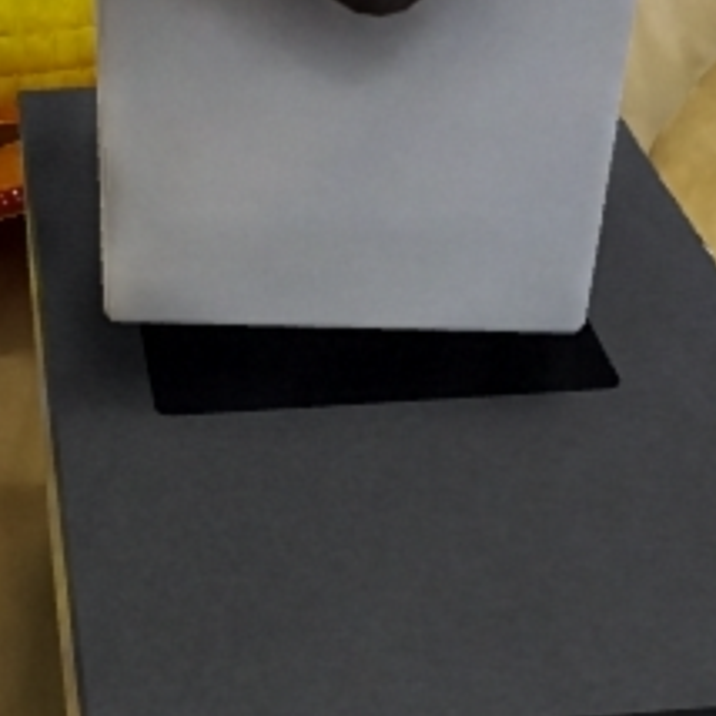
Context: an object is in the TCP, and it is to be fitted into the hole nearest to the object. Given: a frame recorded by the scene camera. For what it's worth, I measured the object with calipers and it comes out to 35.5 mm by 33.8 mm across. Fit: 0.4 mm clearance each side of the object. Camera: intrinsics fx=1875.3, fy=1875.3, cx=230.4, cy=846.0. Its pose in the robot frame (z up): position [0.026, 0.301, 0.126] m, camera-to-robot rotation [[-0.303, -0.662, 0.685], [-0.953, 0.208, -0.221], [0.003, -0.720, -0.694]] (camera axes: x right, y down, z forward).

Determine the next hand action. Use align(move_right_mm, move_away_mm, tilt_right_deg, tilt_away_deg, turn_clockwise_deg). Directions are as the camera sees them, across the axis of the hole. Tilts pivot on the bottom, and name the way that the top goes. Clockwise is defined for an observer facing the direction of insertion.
align(1.5, 1.0, -1, 0, -8)

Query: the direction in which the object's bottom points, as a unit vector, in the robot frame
[0.00, 0.01, -1.00]

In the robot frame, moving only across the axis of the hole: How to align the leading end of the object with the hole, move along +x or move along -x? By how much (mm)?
+x, 0.4 mm

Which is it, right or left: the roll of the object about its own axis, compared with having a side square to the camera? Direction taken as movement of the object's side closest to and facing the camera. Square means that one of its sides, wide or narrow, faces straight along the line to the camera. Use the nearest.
Right

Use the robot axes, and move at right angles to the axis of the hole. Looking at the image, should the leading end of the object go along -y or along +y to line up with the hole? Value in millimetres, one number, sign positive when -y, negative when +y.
1.8
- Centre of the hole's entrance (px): (354, 293)
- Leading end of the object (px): (339, 228)
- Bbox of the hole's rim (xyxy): [119, 191, 624, 417]
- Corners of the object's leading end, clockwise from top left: (129, 135), (539, 145), (585, 338), (103, 326)
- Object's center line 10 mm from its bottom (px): (346, 103)
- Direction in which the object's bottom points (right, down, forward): [-0.02, 0.72, 0.69]
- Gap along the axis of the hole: 6.1 mm
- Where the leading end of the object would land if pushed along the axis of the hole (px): (335, 299)
